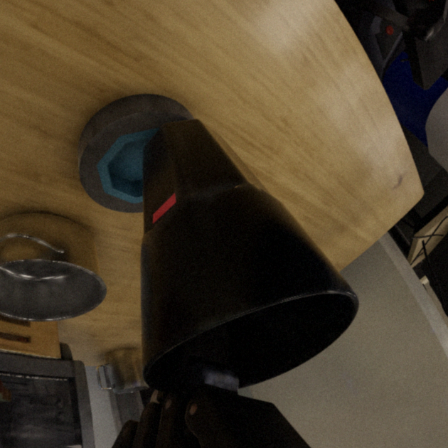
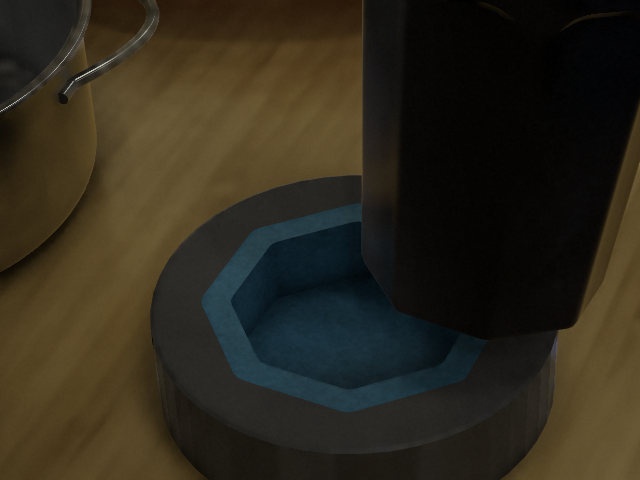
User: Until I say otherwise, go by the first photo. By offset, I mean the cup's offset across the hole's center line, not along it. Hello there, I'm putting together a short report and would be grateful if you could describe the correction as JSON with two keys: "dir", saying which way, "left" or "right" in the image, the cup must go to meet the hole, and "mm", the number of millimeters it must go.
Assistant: {"dir": "left", "mm": 26.2}

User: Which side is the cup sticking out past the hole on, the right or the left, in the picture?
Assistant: right

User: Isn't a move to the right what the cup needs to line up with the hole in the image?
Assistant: No

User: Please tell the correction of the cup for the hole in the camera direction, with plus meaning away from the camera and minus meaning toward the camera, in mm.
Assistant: +17.4 mm

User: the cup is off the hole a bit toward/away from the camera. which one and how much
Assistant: toward, 17.4 mm

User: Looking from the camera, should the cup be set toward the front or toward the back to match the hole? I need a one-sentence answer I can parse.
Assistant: It should be set toward the back.

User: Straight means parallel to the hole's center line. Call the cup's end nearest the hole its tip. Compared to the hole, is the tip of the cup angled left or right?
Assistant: Right.

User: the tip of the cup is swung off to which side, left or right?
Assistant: right

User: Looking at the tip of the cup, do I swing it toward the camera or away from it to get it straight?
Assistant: Toward
